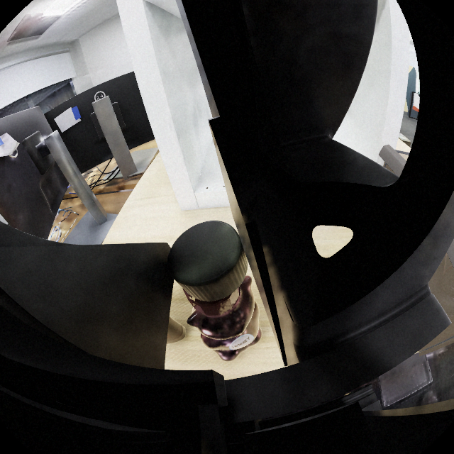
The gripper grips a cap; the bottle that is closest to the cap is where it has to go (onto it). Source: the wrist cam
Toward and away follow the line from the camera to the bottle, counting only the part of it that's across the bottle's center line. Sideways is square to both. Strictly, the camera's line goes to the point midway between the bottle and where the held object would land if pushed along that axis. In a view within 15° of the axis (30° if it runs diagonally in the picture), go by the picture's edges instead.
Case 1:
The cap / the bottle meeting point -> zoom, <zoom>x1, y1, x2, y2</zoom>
<zoom>140, 190, 290, 340</zoom>
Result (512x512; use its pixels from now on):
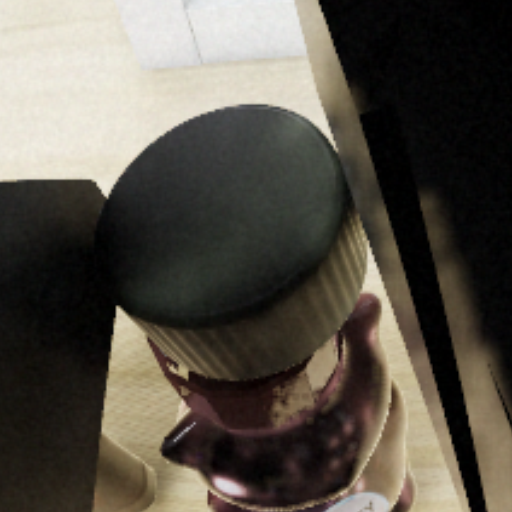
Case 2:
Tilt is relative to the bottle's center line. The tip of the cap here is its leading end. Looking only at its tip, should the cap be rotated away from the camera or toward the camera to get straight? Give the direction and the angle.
Toward the camera, 3°
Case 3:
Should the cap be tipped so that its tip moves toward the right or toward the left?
Its tip should move toward the left.
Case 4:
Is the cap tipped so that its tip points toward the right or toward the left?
Its tip points toward the right.
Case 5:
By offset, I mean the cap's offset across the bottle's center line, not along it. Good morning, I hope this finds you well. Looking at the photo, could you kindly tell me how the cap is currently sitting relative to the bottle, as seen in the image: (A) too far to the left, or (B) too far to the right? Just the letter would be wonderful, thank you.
B
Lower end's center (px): (250, 266)
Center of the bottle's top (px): (235, 312)
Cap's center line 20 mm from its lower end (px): (207, 201)
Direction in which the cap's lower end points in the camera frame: [0.25, 0.60, 0.76]
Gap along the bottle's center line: 14.2 mm
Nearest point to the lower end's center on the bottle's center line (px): (216, 269)
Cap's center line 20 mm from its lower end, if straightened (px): (222, 187)
